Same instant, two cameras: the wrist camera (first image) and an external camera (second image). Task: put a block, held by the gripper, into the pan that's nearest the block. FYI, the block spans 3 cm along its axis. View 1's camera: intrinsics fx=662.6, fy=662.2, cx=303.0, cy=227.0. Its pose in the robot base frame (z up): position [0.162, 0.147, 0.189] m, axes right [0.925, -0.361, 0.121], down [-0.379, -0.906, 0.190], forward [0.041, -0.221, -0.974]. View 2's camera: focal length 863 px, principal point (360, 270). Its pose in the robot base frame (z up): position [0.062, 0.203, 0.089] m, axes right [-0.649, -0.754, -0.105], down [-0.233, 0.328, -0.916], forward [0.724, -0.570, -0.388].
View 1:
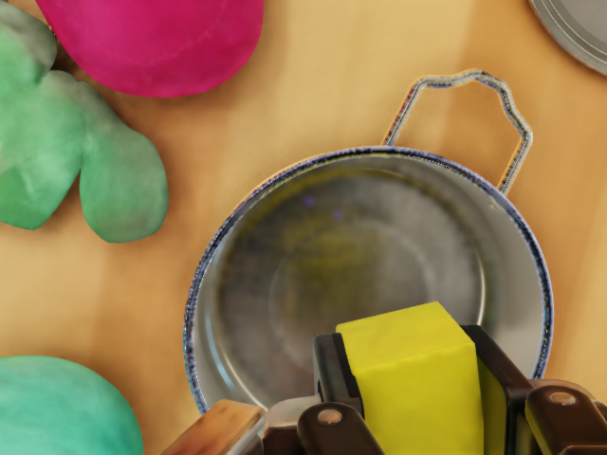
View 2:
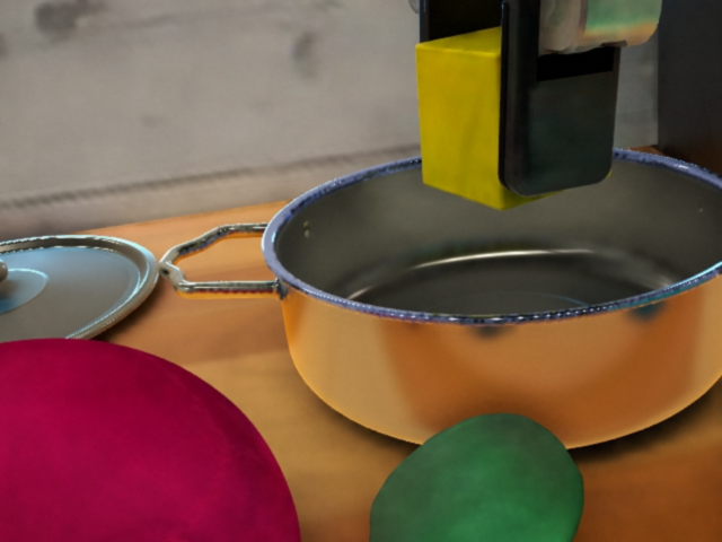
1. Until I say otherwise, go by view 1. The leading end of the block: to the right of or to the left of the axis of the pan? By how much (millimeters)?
4 mm right
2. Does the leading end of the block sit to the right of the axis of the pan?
yes
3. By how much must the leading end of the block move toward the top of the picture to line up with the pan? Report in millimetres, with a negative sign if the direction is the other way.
6
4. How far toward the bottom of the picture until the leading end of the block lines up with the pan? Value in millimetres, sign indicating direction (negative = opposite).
-6
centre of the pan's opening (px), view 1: (374, 336)
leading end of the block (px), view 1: (394, 363)
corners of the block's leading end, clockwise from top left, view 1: (334, 321), (438, 300), (452, 403), (351, 425)
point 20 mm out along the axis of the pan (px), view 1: (394, 366)
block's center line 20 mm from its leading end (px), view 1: (417, 396)
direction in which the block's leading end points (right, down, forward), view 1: [-0.13, -0.18, 0.98]
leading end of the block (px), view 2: (514, 181)
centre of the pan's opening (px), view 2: (498, 210)
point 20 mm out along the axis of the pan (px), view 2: (494, 115)
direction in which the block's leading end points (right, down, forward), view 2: [0.12, 0.92, 0.38]
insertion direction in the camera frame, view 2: [0.10, 0.92, 0.39]
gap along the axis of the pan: 4 mm
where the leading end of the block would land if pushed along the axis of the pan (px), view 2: (515, 199)
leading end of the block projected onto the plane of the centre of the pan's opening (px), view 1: (390, 357)
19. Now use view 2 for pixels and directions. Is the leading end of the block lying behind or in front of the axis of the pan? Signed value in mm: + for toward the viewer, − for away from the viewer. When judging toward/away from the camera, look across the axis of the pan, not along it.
-7
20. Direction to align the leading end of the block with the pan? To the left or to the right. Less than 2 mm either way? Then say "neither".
left
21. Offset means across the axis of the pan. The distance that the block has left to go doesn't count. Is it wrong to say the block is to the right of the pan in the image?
No
